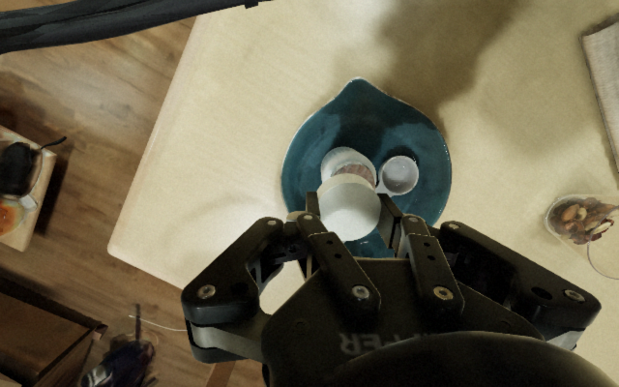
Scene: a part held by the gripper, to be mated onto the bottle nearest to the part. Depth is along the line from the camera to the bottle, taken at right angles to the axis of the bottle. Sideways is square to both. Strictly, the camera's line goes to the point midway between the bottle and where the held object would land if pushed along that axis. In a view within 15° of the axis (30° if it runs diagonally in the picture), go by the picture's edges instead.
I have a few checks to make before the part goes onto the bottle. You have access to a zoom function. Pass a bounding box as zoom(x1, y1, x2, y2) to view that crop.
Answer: zoom(250, 120, 380, 250)
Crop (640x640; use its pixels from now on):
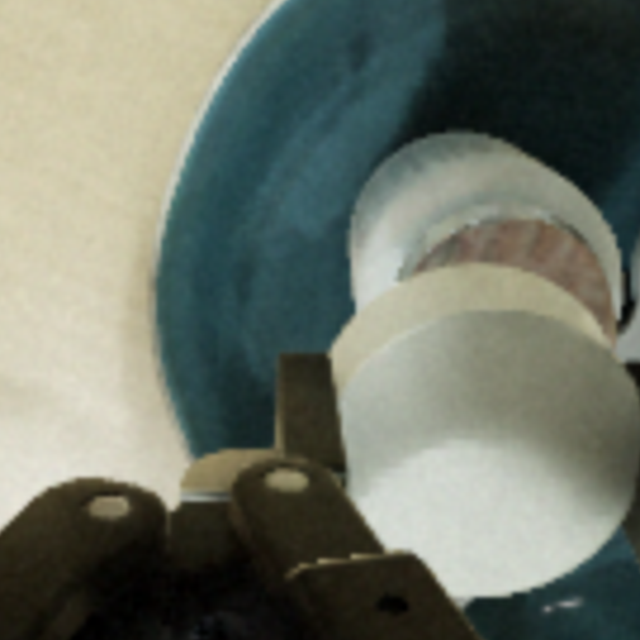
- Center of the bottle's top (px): (511, 326)
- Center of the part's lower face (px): (466, 406)
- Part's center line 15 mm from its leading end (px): (483, 456)
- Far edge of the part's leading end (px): (525, 521)
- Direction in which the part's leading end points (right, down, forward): [-0.02, -0.41, 0.91]
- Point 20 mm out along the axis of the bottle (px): (530, 357)
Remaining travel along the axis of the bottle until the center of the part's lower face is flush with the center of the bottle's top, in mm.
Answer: Unclear at this size: roughly 23 to 44 mm. A closer look would settle it.
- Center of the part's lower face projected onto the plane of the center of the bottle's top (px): (446, 353)
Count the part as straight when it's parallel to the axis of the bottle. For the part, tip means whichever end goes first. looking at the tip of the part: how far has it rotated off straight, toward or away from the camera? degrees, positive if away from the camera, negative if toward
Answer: -9°
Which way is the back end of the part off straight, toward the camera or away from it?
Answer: Away from the camera, by 9°.
